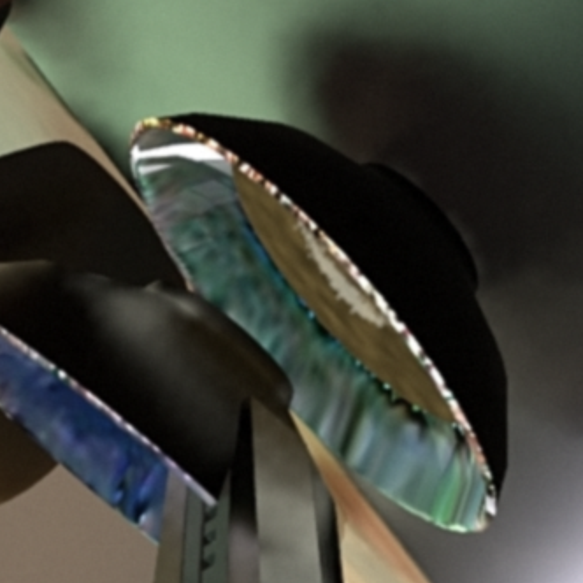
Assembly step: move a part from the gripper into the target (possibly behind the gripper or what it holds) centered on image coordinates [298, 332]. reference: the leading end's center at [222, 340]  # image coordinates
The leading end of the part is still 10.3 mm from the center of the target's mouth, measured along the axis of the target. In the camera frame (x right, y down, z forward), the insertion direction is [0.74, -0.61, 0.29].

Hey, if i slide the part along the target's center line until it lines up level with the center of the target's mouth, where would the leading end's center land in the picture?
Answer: [270, 300]

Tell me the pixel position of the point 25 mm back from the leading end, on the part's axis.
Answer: [122, 461]

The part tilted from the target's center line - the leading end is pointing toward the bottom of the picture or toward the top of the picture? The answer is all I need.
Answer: up

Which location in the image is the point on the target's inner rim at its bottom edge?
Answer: [463, 525]

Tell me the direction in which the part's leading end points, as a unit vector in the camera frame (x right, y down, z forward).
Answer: [0.61, -0.72, 0.32]

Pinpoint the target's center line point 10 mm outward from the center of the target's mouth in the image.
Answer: [252, 372]

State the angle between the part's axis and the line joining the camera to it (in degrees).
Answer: 76°

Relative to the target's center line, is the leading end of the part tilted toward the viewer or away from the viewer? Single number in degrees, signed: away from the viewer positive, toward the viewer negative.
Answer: 2

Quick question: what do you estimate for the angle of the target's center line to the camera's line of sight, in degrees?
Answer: 75°

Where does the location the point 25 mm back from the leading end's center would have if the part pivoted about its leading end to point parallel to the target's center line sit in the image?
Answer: [103, 442]

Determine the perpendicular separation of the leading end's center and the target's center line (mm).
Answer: 7.0 mm
